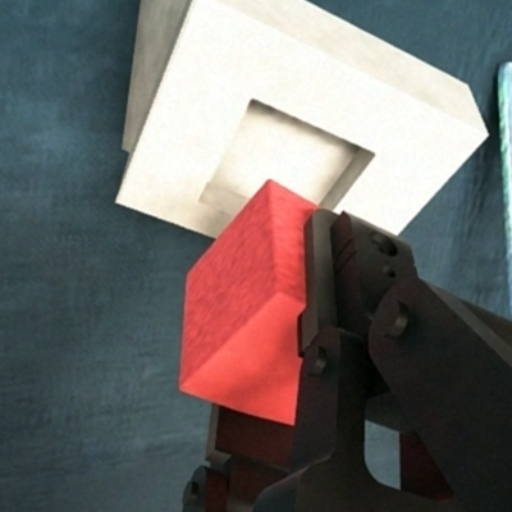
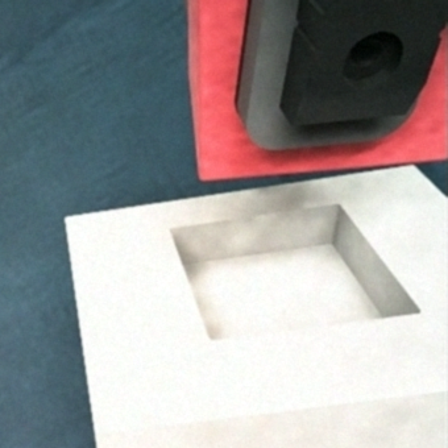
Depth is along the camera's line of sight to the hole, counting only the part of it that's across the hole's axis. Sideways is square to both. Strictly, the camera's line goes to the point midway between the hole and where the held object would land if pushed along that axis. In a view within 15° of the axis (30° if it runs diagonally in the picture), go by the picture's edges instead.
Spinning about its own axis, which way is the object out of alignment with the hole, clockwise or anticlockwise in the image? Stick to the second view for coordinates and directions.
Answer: It's out clockwise.
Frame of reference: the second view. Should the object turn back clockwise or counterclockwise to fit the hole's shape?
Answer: counterclockwise
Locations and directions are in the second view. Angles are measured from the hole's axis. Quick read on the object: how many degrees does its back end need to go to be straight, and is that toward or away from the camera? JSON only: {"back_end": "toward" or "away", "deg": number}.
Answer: {"back_end": "away", "deg": 4}
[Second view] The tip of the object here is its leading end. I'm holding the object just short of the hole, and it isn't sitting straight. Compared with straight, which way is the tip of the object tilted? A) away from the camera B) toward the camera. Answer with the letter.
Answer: A
